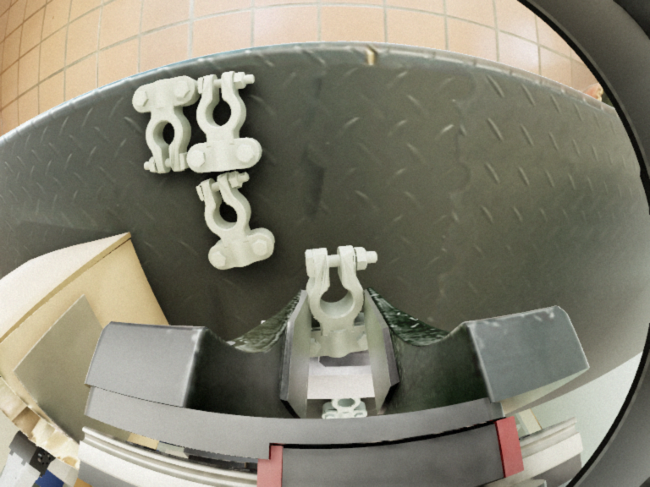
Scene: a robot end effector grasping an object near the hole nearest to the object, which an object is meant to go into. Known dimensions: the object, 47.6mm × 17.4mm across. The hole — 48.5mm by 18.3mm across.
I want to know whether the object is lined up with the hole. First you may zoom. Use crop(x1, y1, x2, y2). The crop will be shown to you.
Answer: crop(220, 190, 420, 390)
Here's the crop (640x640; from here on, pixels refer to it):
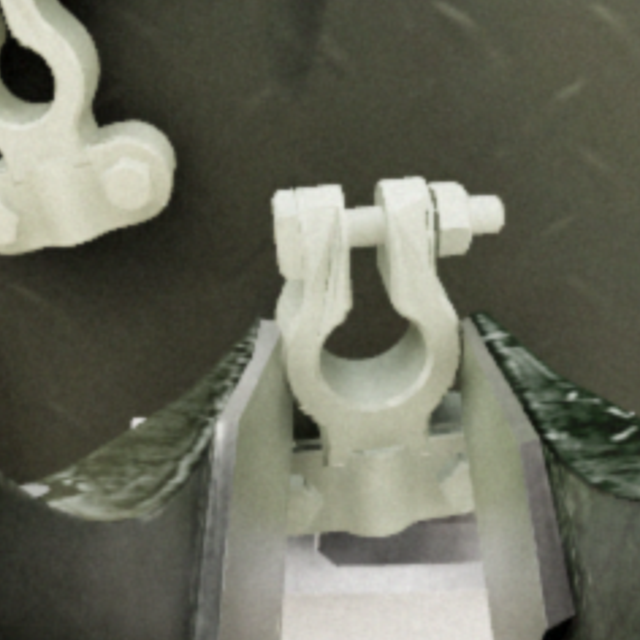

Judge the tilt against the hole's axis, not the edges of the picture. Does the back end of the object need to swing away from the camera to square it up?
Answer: No

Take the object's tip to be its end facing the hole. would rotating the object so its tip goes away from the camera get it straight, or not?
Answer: yes

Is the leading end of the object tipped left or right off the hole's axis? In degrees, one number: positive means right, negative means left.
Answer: 8

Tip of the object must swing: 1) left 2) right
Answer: 1
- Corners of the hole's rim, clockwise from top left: (315, 481), (565, 474), (582, 555), (315, 566)
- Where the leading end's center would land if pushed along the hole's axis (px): (373, 520)
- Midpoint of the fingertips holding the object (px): (367, 311)

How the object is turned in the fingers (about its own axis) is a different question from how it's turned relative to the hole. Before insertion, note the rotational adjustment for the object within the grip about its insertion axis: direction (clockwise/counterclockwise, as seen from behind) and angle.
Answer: Clockwise, 7°
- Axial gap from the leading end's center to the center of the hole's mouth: 4.7 mm
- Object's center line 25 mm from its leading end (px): (370, 395)
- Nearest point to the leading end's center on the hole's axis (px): (450, 507)
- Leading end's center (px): (374, 507)
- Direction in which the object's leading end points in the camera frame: [0.05, 0.94, 0.34]

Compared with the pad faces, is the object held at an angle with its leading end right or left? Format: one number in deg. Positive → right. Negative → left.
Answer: 0

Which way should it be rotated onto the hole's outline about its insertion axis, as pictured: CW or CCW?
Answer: CW

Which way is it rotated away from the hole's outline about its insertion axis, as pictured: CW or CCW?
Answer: CCW

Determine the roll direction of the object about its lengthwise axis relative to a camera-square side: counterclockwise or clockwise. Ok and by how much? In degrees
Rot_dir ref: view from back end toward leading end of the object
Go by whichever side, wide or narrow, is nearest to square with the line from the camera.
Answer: Counterclockwise, 7 deg
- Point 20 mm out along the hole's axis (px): (461, 461)
